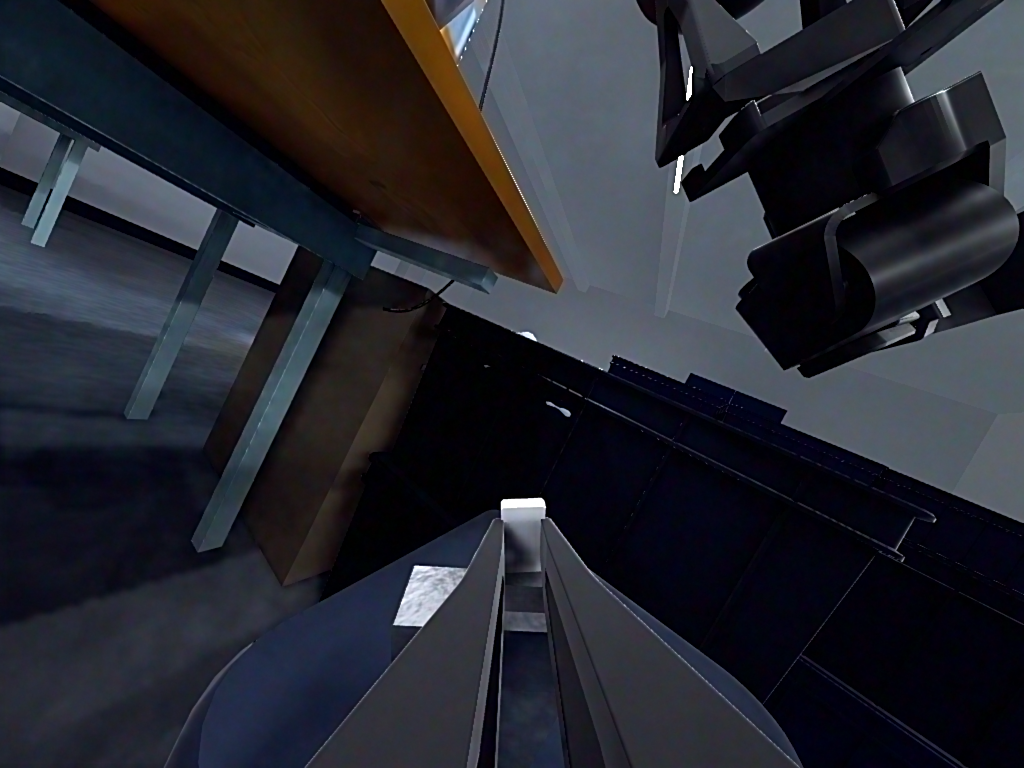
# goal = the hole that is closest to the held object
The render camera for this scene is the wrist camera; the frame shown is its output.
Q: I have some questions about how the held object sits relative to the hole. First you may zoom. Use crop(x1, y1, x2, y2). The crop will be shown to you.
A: crop(430, 450, 600, 620)
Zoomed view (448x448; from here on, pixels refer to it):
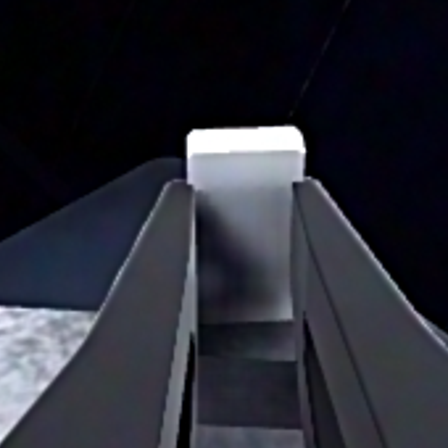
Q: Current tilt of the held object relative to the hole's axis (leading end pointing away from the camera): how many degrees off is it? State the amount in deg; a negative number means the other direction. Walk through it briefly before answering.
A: If it were straight, the held object would be seen about 45° from end-on
It's seen about 39° from end-on
Its back end leans 45 - 39 = 6° nearer to the camera, so its leading end points further from the camera
Final answer: 6
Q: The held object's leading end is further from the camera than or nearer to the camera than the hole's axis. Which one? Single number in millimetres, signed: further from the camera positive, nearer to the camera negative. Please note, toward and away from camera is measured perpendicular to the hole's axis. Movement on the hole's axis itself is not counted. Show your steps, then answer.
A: Leading end at [245, 307], hole at [243, 391]
Gap along the axis ≈ 2.6 mm
Pushed straight in, it lands at [244, 323]
Its miss has a component of 66.9 px further from the camera
Scale that way ≈ 6.96 px/mm
Offset = 66.9 / 6.96 = 9.6 mm
Final answer: 9.6
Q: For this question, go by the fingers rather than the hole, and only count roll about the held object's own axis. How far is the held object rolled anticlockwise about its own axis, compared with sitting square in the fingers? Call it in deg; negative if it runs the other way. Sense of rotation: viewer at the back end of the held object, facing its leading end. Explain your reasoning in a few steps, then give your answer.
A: Across its leading end, its midline runs from [192, 310] to [298, 305]
Square in the fingers, that would run from [192, 309] to [298, 306]
So it's rolled about 1° anticlockwise
Final answer: 1
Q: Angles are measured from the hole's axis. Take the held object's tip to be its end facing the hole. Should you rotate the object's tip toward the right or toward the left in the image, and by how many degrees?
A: Toward the left, 5°
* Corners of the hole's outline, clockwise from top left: [168, 354], [315, 362], [326, 431], [164, 423]
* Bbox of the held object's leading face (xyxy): [192, 292, 300, 324]
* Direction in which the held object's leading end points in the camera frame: [0.02, 0.94, 0.34]
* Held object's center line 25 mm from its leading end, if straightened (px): [262, 145]
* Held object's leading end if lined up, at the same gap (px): [245, 374]
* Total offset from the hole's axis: 9.7 mm
